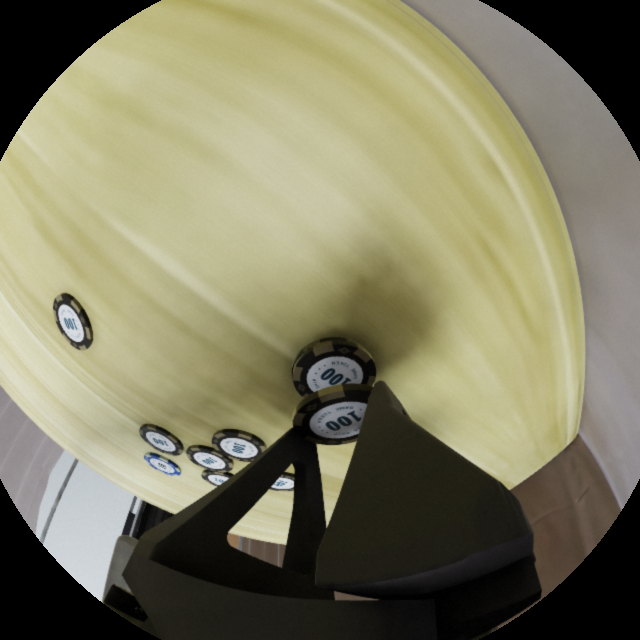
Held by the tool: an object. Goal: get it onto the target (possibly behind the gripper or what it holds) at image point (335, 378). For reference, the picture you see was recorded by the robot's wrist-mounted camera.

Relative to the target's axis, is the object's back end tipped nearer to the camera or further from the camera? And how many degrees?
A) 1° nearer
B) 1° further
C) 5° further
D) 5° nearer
C
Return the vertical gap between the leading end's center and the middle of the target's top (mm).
22.4
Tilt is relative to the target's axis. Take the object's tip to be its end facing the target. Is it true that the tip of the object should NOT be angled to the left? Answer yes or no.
yes
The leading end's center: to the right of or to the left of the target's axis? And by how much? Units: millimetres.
0.9 mm right
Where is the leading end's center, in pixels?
(342,415)
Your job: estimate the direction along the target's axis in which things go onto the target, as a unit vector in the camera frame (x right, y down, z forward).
[-0.04, -0.48, 0.88]
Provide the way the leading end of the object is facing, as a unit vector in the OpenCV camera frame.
[-0.09, -0.54, 0.83]
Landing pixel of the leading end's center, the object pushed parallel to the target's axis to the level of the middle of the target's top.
(336,379)
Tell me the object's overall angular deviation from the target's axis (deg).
5
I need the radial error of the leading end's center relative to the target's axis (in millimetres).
1.0
